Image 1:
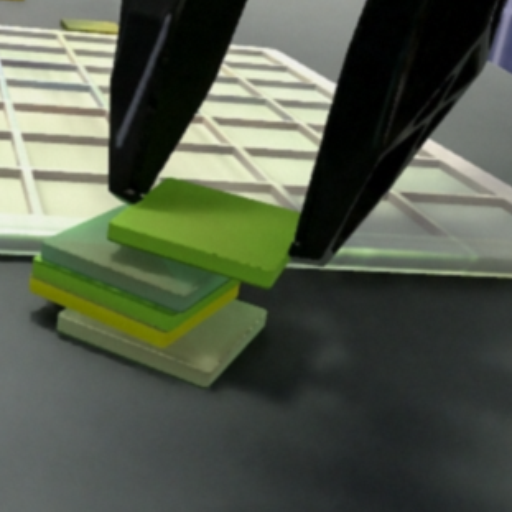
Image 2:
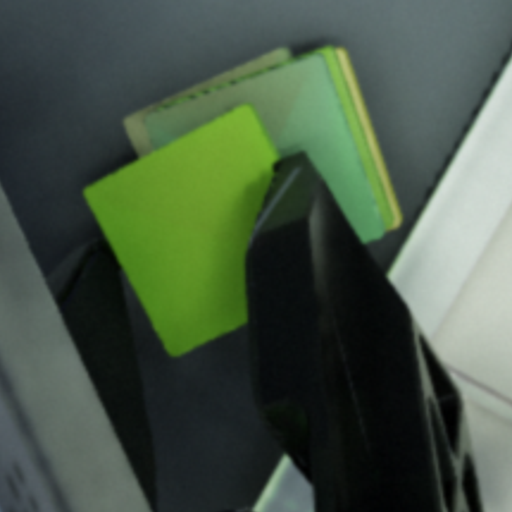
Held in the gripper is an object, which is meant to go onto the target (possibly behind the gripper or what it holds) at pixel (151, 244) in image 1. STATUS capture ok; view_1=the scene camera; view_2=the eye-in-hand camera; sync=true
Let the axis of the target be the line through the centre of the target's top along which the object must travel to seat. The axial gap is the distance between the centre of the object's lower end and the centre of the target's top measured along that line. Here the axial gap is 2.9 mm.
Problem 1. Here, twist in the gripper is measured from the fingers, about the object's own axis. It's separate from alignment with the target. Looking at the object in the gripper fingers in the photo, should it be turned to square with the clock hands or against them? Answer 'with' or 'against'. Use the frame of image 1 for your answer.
with
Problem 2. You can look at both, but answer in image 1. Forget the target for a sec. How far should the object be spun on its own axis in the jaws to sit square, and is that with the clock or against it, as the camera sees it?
6 degrees with the clock
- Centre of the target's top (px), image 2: (262, 176)
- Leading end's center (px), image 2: (213, 229)
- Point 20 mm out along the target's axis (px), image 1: (168, 128)
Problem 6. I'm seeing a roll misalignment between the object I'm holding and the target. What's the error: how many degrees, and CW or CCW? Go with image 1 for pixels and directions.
8° CCW
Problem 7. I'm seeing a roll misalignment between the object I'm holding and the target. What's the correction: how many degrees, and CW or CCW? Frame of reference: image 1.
8° CW
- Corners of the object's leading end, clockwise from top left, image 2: (87, 186), (251, 99), (342, 273), (176, 352)
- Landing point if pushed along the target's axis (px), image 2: (217, 224)
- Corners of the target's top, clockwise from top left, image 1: (38, 240), (124, 202), (258, 247), (185, 296)
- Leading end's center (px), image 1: (211, 236)
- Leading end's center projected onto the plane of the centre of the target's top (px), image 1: (208, 252)
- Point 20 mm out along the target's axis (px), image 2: (237, 206)
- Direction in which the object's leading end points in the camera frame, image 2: [0.23, -0.21, 0.95]
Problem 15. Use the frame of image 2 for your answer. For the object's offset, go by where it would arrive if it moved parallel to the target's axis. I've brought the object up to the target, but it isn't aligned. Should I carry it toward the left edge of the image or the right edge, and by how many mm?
The right edge, 6 mm
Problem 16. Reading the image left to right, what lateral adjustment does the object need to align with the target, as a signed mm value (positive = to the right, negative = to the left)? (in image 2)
+6 mm
